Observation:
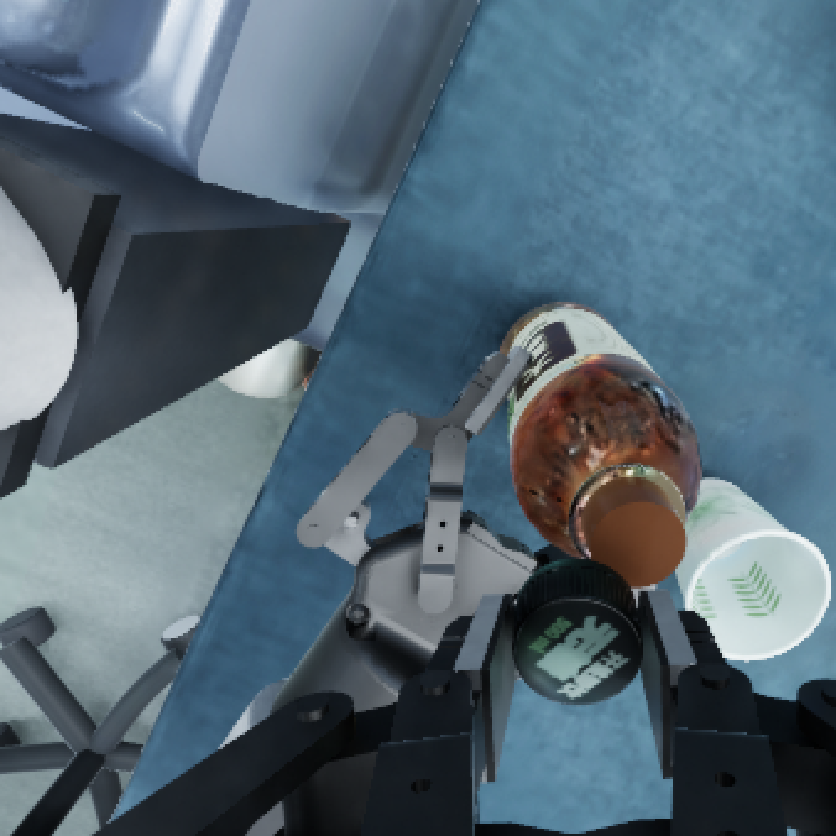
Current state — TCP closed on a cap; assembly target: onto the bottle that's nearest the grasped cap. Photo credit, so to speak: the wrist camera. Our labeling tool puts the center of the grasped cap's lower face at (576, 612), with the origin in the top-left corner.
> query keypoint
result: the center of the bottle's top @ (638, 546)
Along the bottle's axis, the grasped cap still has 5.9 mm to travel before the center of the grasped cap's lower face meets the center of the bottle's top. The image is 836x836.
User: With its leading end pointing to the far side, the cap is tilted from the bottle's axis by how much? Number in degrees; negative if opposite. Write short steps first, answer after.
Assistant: Leading end at (576, 612)
10 mm back along its center line: (576, 637)
If it were straight, that would be at (580, 637)
The difference has a component of 1.6 px to the near side
At about 3.52 px/mm, that's 1.6 / 3.52 = 0.5 mm
Its tail end leans asin(0.5 / 10) = 3° that way, so its leading end points to the far side
So: 3
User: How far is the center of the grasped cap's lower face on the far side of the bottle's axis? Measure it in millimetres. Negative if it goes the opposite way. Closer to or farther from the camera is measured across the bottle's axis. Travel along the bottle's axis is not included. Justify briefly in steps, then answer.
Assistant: Leading end at (576, 612), bottle at (638, 546)
Gap along the axis ≈ 5.9 mm
Pushed straight on, it lands at (574, 598)
Its miss has a component of 35.0 px to the far side
Scale that way ≈ 3.34 px/mm
Offset = 35.0 / 3.34 = 10.5 mm
So: 10.5
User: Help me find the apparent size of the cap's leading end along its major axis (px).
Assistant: 122 px
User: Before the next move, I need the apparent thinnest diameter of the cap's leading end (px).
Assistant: 105 px
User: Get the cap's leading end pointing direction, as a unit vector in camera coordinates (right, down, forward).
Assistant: [0.01, -0.29, 0.96]
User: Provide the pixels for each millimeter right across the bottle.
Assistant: 3.9
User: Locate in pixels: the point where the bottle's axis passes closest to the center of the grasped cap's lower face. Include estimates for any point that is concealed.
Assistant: (643, 558)
